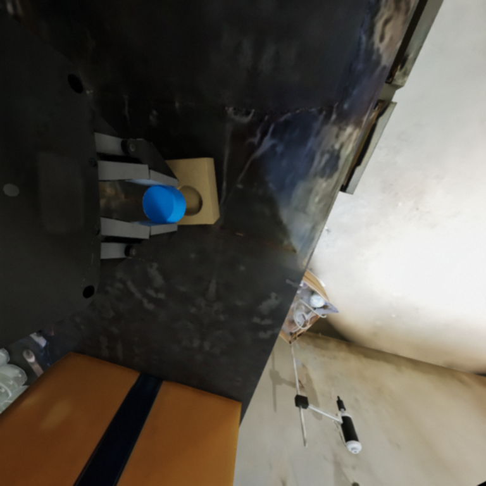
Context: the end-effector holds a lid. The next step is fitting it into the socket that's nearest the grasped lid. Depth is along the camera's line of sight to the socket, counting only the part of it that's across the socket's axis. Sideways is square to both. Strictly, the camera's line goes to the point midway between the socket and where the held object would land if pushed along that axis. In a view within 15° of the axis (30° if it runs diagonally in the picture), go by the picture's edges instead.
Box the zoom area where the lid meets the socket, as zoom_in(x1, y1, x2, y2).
zoom_in(120, 160, 220, 260)
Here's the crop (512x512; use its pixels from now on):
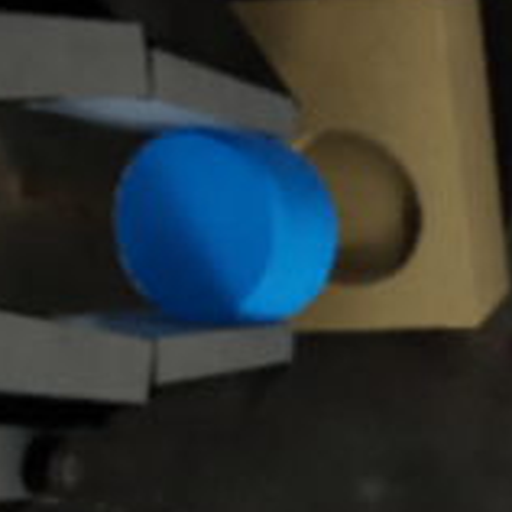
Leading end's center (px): (254, 230)
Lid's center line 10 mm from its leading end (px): (216, 228)
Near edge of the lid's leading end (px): (330, 194)
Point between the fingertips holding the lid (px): (214, 227)
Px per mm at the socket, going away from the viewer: 4.6
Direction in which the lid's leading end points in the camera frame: [0.22, -0.16, 0.96]
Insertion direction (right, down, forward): [0.11, -0.39, 0.92]
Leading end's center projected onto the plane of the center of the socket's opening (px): (342, 191)
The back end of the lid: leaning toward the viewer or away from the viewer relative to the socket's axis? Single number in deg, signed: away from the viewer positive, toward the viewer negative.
+1
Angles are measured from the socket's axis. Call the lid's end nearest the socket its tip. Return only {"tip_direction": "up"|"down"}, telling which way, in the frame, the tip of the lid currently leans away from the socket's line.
{"tip_direction": "down"}
